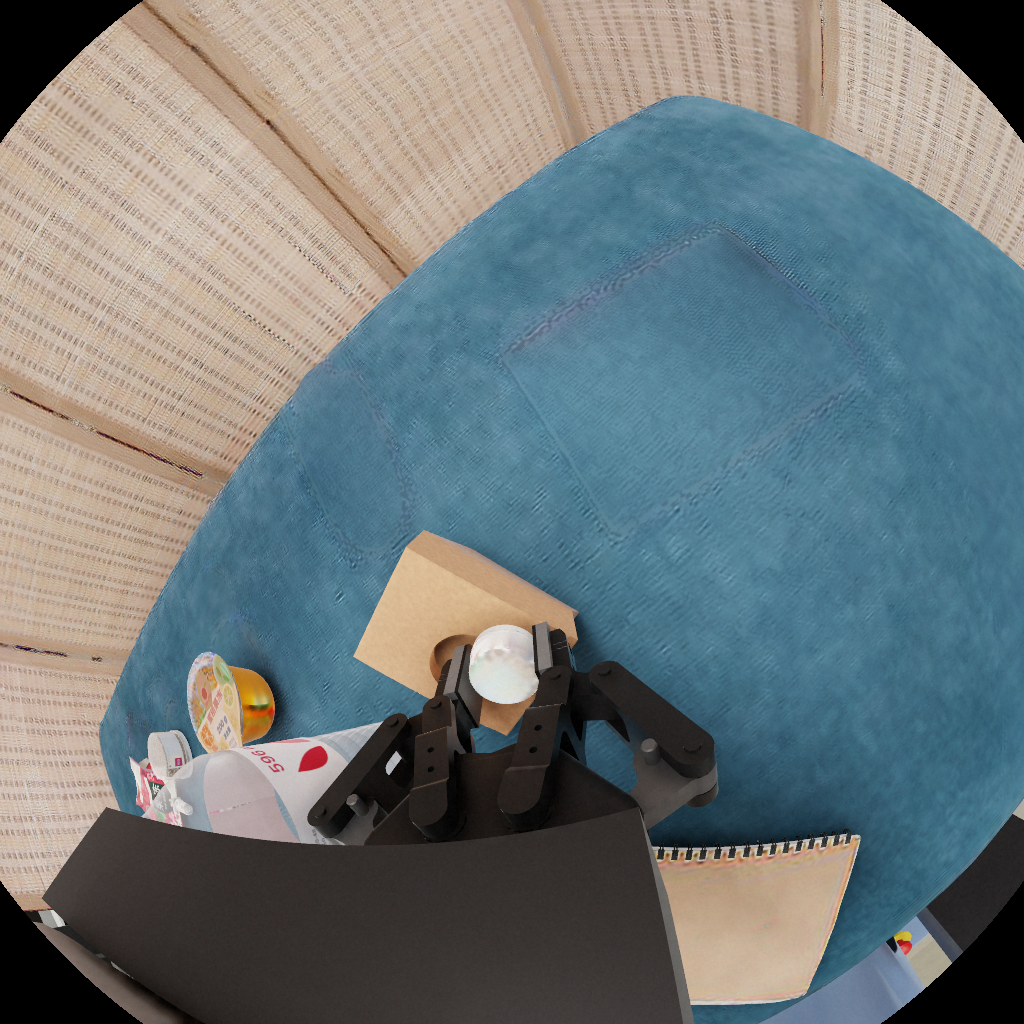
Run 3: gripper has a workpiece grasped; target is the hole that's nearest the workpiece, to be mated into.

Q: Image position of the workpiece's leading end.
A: (506, 653)
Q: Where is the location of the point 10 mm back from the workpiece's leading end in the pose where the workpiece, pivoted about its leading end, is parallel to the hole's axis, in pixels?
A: (505, 664)
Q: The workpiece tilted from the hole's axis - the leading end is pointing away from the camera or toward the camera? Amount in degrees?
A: 2 deg toward
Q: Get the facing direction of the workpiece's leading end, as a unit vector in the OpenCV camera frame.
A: [0.03, -0.24, 0.97]
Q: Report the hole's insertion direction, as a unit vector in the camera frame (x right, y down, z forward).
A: [0.05, -0.19, 0.98]
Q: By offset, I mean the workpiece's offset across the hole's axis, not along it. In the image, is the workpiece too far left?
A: No
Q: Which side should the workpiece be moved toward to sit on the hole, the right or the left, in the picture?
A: left
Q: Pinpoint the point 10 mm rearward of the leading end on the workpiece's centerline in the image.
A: (505, 665)
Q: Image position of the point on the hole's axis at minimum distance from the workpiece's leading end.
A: (464, 677)
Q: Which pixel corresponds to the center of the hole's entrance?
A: (467, 667)
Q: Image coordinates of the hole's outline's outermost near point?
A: (473, 634)
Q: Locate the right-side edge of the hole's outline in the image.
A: (505, 675)
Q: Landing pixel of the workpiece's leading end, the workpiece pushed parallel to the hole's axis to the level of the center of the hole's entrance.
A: (507, 644)
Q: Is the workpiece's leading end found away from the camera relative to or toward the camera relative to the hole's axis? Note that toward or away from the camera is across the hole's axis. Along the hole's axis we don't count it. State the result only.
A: toward
